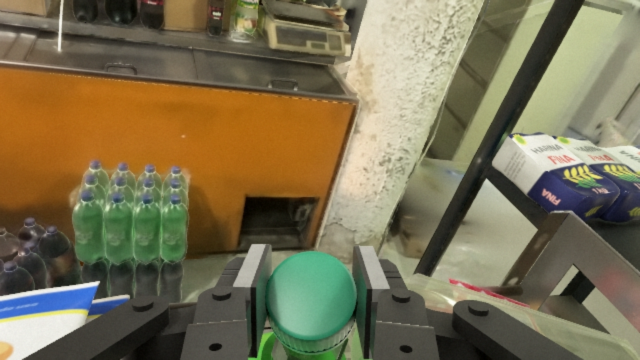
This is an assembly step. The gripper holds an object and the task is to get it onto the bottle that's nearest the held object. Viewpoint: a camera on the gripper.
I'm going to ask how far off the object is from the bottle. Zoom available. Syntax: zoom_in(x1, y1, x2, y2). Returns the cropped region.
zoom_in(270, 220, 410, 360)
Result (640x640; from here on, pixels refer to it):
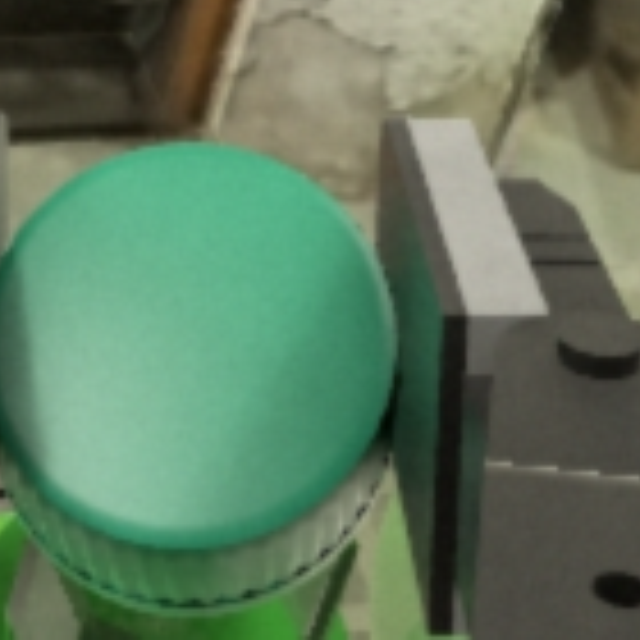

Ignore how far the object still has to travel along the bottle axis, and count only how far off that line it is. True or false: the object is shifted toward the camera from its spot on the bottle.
False

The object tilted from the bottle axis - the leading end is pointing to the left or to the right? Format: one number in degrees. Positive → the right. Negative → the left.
+6.6

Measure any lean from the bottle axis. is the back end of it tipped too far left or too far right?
left

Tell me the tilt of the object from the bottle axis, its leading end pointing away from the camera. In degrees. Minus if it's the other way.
+25.1

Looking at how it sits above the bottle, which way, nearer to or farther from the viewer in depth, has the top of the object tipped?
Toward the viewer
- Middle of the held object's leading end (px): [193, 404]
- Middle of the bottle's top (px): [199, 529]
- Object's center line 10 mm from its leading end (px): [190, 360]
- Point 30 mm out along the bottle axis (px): [293, 262]
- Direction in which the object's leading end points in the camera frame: [0.01, 0.57, 0.82]
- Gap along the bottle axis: 8.1 mm
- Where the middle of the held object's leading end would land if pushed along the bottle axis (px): [171, 470]
